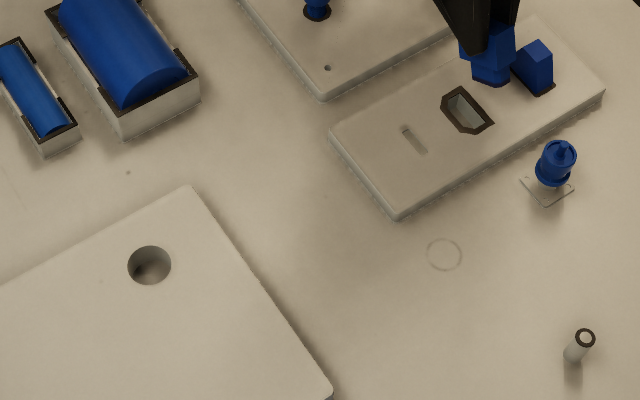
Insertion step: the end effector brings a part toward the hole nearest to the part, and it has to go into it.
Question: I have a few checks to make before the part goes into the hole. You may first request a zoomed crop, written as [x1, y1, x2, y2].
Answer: [420, 20, 540, 140]
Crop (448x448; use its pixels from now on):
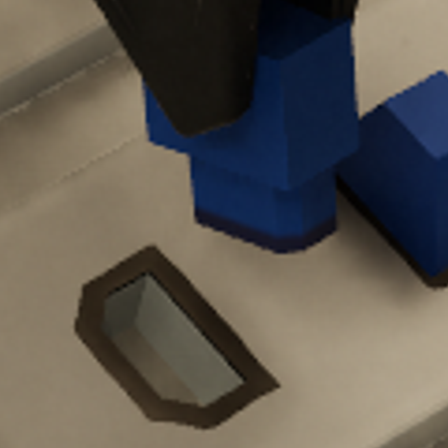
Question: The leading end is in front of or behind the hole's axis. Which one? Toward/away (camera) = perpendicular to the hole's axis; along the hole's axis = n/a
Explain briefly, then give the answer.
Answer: Leading end at [259, 224], hole at [165, 344]
Gap along the axis ≈ 12.6 mm
Pushed straight in, it lands at [239, 286]
Its miss has a component of 75.9 px away from the viewer
Scale that way ≈ 7.05 px/mm
Offset = 75.9 / 7.05 = 10.8 mm
Answer: behind
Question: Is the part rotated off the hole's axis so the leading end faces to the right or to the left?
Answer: right
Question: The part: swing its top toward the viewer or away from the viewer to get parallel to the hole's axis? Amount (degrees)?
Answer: toward, 21 degrees
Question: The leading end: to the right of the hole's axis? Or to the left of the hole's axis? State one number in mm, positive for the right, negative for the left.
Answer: 6.2
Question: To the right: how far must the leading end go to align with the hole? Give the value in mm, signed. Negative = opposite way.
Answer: -6.2
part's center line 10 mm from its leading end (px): [253, 147]
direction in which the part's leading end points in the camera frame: [0.17, 0.80, 0.58]
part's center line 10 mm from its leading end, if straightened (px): [276, 172]
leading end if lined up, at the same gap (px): [183, 282]
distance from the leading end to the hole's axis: 12.4 mm
